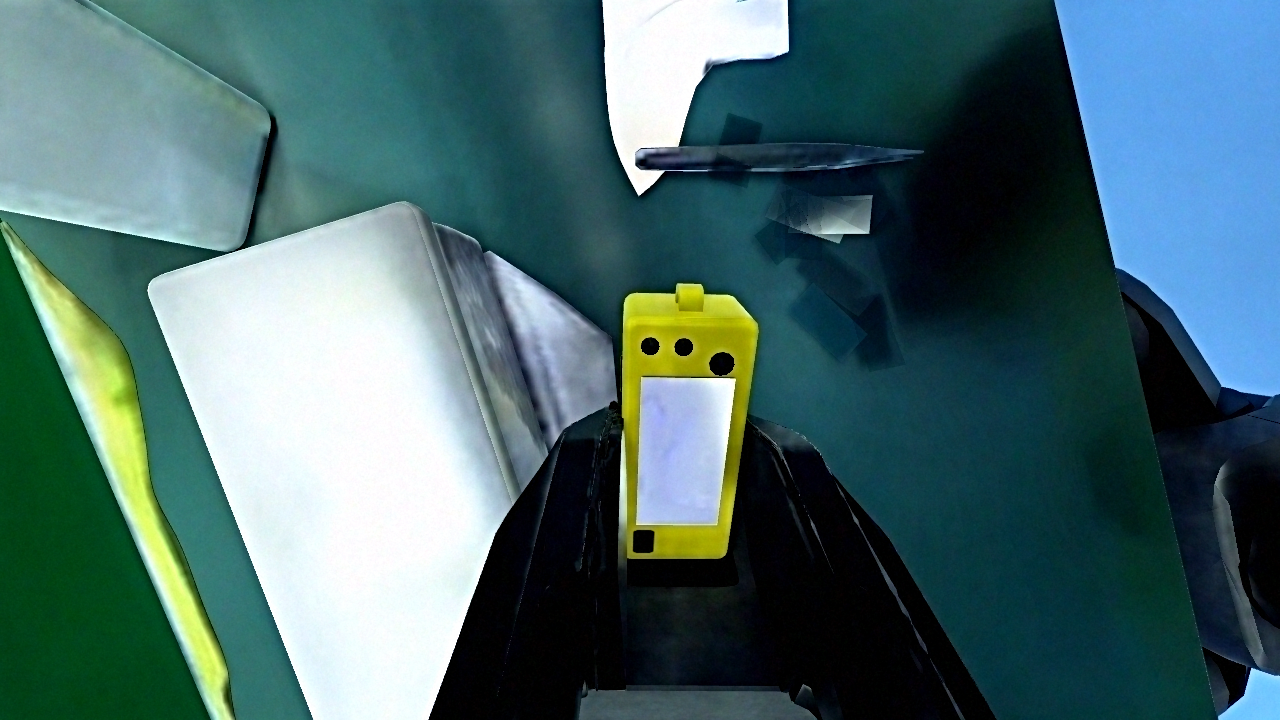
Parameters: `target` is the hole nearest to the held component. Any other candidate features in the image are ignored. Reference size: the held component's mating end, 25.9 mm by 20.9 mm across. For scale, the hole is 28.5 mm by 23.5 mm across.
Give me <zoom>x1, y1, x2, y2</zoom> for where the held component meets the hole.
<zoom>400, 220, 860, 680</zoom>
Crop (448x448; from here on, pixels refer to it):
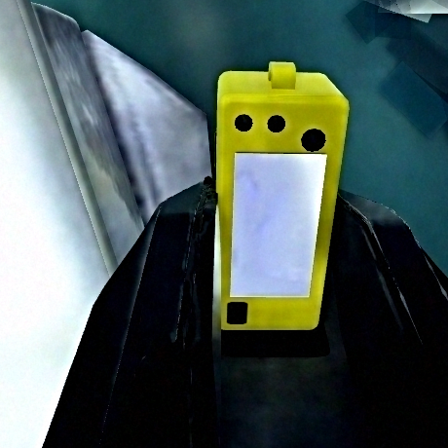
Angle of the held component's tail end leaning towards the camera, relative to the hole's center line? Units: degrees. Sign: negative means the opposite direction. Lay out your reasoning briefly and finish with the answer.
If it were straight, the held component would be seen about 41° from end-on
It's seen about 46° from end-on
Its tail end leans 46 - 41 = 5° further from the camera, so its leading end points nearer to the camera
Answer: -5
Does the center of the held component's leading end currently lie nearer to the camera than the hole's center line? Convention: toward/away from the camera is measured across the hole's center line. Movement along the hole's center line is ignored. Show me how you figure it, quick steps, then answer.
Leading end at [263, 302], hole at [268, 315]
Gap along the axis ≈ 2.4 mm
Pushed straight in, it lands at [262, 308]
Its miss has a component of 6.3 px further from the camera
Scale that way ≈ 3.09 px/mm
Offset = 6.3 / 3.09 = 2.0 mm
Answer: no
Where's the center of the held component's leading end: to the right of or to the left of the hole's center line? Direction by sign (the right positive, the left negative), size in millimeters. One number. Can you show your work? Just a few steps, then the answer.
Leading end at [263, 302], hole at [268, 315]
Gap along the axis ≈ 2.4 mm
Pushed straight in, it lands at [262, 308]
Its miss has a component of 7.0 px to the left
Scale that way ≈ 3.76 px/mm
Offset = 7.0 / 3.76 = 1.9 mm
Answer: -1.9
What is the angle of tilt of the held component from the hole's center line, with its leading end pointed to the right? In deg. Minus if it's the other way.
1
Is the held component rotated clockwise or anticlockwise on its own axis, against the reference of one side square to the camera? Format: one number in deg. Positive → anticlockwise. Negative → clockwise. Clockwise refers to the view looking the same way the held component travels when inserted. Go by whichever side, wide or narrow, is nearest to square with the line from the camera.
8
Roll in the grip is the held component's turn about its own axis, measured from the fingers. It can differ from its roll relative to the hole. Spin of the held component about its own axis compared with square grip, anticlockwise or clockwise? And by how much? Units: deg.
anticlockwise, 2°
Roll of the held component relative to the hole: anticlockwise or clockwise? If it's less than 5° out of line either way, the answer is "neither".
neither
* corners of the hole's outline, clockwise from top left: [216, 281], [314, 282], [331, 357], [213, 356]
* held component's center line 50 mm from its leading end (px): [275, 128]
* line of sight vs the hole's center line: 40°
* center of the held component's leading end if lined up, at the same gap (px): [269, 309]
